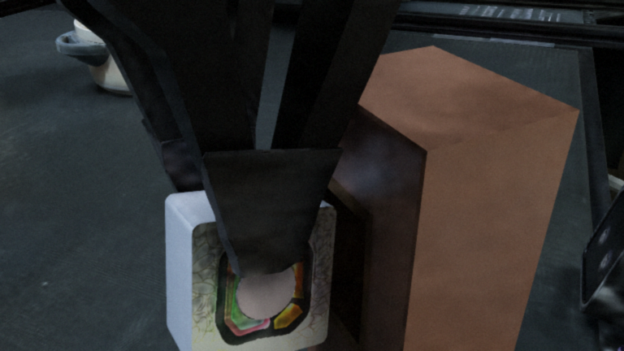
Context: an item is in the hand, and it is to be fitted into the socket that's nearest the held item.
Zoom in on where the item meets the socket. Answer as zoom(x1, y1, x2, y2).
zoom(150, 71, 430, 351)
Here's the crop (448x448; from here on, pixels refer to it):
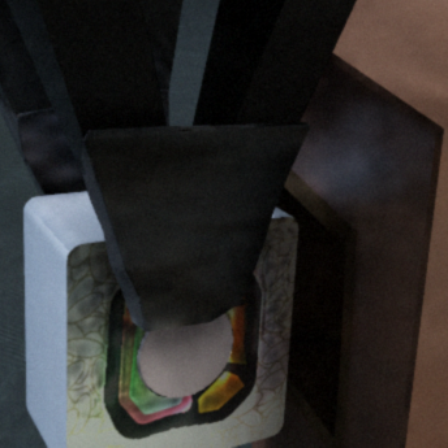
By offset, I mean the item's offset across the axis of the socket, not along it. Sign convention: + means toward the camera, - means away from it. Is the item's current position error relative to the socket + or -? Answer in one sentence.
The error is -.
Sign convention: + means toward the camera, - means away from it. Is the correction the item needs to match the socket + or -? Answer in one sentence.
The correction is +.
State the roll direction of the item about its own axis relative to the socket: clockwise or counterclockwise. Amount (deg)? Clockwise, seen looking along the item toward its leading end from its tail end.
11.4 degrees counterclockwise
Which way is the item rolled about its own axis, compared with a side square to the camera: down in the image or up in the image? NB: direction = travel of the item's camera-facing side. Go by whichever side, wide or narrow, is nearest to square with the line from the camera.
down
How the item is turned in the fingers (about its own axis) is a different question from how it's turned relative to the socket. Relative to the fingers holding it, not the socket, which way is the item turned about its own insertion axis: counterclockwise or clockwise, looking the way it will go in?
Clockwise
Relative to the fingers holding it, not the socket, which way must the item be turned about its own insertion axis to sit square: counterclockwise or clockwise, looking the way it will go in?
Counterclockwise
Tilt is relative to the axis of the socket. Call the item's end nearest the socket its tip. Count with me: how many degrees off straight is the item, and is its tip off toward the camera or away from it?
7.9 degrees, away from the camera.
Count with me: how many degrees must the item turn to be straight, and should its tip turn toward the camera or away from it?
7.9 degrees, toward the camera.
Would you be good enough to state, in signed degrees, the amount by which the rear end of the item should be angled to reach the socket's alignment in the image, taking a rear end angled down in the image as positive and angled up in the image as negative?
+6.8°
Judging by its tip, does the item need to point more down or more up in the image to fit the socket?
up
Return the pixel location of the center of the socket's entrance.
[302, 307]
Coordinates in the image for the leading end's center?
[257, 301]
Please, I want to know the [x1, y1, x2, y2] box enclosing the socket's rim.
[269, 172, 346, 439]
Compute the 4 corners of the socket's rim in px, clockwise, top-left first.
[270, 172], [346, 248], [335, 439], [269, 351]
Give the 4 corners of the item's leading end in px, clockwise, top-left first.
[234, 176], [299, 215], [283, 432], [223, 372]
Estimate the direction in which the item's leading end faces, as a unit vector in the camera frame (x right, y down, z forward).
[0.87, -0.09, 0.49]
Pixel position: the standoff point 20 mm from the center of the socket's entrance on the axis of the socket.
[195, 343]
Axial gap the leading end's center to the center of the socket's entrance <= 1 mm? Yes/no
no
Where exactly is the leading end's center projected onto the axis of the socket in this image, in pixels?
[267, 319]
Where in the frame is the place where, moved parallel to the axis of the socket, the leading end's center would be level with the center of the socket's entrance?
[292, 290]
